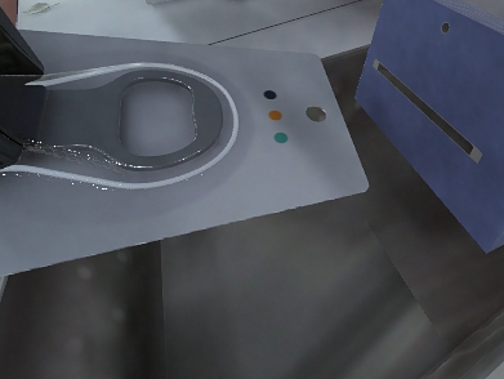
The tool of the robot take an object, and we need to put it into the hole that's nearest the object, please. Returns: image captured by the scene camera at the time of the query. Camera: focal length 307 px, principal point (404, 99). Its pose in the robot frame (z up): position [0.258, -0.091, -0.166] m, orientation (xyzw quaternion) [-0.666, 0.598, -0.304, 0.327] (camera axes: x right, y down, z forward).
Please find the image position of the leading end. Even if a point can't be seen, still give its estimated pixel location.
(340, 113)
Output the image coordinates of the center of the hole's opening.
(416, 101)
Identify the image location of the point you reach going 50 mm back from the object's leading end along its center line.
(200, 118)
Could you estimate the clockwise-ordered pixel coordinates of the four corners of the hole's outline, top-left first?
(379, 62), (473, 146), (469, 155), (376, 69)
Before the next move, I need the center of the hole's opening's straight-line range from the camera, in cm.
14.5 cm
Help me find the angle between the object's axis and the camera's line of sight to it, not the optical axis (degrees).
63 deg
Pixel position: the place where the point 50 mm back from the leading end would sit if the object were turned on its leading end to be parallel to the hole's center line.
(200, 117)
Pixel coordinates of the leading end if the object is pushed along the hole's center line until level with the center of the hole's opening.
(403, 111)
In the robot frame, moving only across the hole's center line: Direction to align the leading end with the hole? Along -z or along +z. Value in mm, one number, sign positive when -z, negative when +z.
-8.6
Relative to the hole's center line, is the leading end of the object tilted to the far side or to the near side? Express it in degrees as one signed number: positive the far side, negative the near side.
0
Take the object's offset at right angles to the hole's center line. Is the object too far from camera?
Yes
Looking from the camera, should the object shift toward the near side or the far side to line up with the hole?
Near side
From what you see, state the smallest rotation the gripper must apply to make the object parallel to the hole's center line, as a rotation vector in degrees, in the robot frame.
[0, 0, 0]
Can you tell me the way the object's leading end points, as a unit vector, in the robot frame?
[0.58, -0.73, -0.36]
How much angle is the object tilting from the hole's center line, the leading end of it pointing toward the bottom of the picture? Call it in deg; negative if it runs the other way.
0
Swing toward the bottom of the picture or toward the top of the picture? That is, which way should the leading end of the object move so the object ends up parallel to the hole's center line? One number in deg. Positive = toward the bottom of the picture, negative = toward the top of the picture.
0
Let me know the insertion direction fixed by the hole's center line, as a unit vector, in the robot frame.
[0.58, -0.73, -0.37]
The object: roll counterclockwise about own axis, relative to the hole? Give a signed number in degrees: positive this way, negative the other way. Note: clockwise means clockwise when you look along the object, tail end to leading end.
-19
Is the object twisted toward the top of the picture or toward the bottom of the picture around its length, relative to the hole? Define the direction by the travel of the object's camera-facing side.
down
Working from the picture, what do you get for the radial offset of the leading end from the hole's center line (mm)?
10.9 mm
